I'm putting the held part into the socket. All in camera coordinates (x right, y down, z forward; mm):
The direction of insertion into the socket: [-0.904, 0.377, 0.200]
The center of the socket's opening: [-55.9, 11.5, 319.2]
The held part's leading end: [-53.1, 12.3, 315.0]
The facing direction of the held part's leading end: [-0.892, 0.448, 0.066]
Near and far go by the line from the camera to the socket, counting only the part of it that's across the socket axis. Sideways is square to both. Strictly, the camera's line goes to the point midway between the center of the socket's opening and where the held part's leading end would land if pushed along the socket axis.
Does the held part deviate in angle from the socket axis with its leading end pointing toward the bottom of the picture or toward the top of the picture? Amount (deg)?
down, 4°
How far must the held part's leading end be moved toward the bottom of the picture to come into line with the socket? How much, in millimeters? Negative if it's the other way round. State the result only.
-2
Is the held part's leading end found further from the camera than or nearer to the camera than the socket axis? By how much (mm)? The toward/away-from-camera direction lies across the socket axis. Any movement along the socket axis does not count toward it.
nearer, 4 mm
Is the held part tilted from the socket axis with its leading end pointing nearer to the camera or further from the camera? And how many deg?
nearer, 8°
